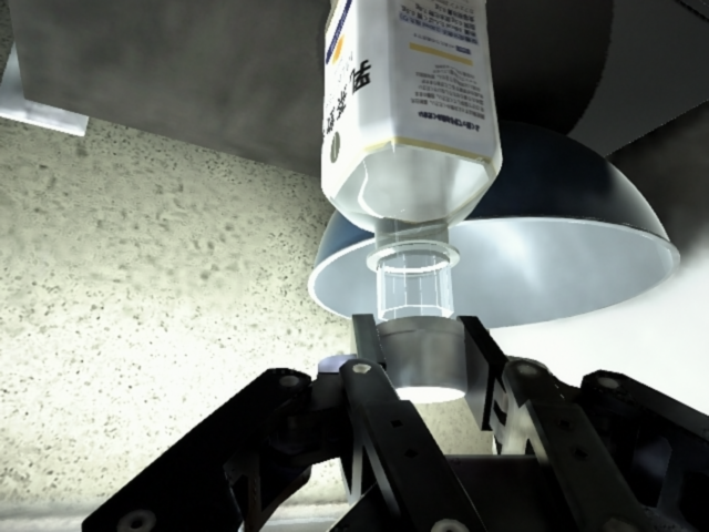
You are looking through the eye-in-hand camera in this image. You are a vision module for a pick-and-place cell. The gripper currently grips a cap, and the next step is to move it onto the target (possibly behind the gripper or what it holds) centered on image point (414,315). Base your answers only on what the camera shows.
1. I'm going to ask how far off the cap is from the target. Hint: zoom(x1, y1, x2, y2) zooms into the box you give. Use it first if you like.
zoom(350, 270, 510, 430)
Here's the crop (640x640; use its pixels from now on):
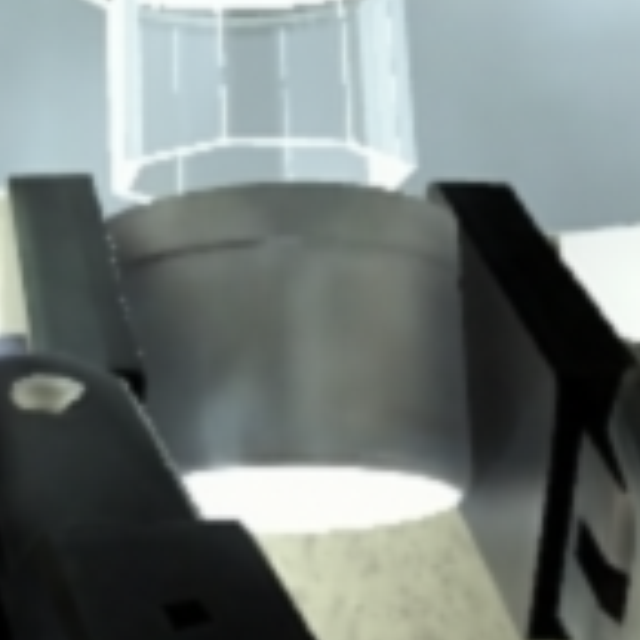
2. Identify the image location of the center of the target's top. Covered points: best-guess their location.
(259, 180)
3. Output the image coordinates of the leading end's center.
(266, 241)
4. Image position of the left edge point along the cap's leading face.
(79, 249)
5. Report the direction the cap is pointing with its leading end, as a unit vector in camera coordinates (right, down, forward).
[0.00, -0.90, 0.43]
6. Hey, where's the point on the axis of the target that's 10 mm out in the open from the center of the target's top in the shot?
(264, 296)
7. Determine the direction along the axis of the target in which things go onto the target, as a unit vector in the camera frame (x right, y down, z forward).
[0.00, -0.94, 0.35]
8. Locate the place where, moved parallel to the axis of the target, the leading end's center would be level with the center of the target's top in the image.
(263, 175)
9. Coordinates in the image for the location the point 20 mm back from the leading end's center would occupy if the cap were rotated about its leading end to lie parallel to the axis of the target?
(277, 485)
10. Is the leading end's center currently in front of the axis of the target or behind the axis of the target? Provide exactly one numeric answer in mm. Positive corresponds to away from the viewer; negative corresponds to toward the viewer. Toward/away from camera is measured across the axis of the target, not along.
-1.9
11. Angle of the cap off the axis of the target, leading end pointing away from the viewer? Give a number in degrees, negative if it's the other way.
5
